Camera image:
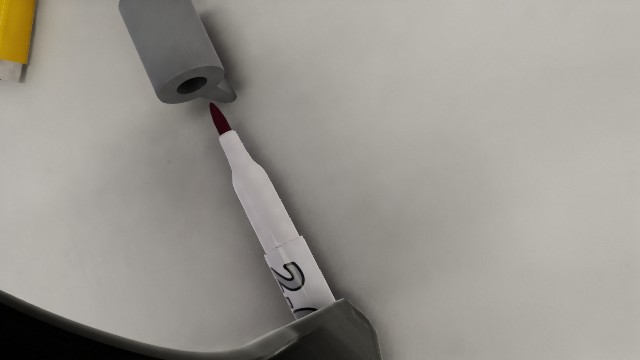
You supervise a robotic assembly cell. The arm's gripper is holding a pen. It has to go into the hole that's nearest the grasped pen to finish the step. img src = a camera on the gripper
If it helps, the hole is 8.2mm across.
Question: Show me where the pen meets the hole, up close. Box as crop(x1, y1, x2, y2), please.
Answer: crop(130, 40, 300, 210)
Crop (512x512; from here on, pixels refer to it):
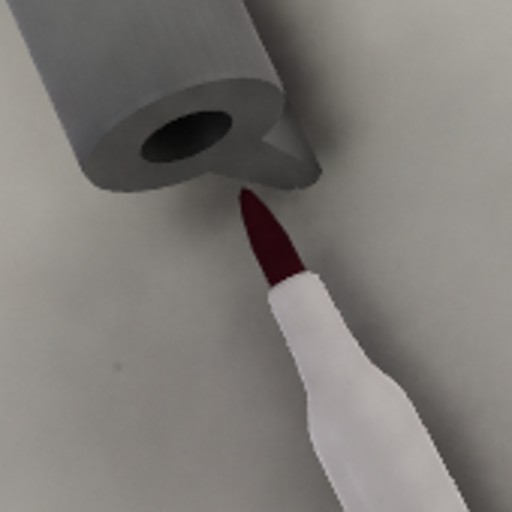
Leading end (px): (242, 188)
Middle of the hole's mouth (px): (186, 137)
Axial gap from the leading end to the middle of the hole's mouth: 6 mm
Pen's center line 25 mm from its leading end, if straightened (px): (365, 454)
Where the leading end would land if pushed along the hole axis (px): (214, 127)

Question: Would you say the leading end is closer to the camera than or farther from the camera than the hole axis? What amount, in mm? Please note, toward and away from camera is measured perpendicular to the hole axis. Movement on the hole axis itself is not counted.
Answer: Farther, 1 mm

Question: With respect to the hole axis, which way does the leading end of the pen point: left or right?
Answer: Left

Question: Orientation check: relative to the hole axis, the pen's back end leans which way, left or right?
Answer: Right

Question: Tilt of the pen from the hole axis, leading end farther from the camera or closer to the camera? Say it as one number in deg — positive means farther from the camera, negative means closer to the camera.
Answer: -4.0
